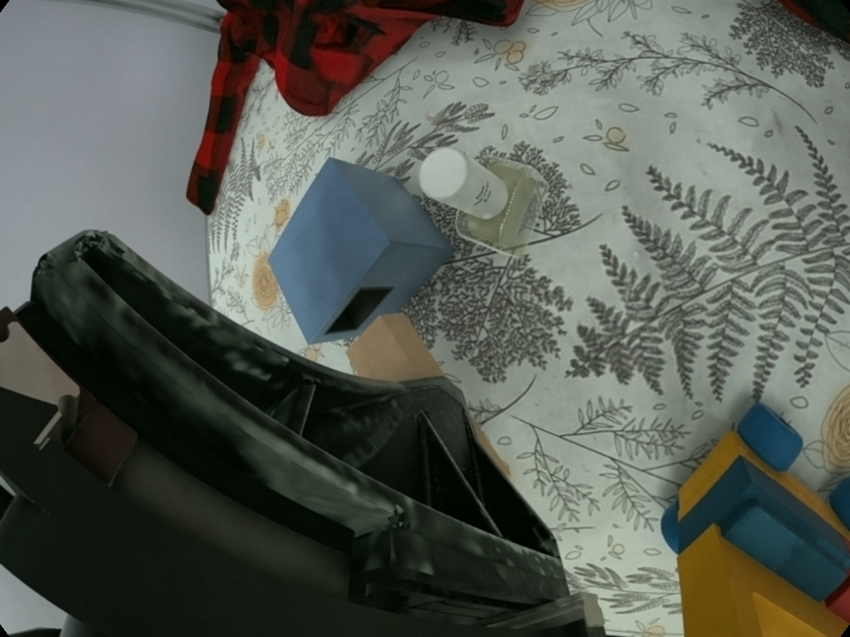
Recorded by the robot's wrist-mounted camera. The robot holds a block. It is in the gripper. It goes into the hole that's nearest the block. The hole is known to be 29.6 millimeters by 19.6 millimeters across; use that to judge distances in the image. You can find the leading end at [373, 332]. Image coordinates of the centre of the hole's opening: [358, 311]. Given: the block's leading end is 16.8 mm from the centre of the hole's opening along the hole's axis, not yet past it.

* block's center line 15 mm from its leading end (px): [392, 363]
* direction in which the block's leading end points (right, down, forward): [-0.53, -0.80, 0.29]
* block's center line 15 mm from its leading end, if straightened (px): [393, 363]
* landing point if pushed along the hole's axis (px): [354, 299]

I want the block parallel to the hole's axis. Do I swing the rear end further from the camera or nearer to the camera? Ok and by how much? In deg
1° nearer

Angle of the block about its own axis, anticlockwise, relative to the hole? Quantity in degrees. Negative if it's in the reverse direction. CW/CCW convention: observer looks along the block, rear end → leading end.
-1

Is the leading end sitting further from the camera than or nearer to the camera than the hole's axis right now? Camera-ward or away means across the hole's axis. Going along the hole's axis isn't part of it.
nearer

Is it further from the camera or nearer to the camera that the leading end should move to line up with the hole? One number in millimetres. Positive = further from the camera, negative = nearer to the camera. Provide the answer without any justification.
12.4

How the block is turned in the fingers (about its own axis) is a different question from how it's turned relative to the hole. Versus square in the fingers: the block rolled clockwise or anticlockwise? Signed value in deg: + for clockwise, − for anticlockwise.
-10
